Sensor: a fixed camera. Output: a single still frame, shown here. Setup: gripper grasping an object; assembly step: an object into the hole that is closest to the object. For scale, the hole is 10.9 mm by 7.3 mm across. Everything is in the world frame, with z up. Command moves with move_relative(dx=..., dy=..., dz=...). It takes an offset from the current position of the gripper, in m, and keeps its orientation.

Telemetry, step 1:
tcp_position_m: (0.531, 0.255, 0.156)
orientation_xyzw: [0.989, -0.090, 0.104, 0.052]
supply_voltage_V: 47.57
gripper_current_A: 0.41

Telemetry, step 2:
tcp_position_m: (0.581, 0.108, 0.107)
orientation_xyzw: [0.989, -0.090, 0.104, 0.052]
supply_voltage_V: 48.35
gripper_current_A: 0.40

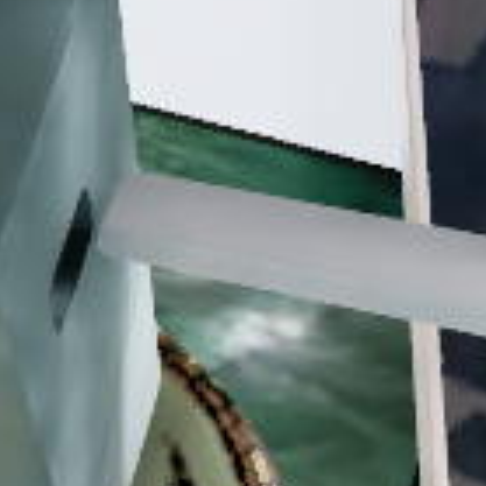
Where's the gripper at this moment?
(0.581, 0.108, 0.107)
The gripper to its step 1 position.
move_relative(dx=-0.050, dy=0.147, dz=0.049)
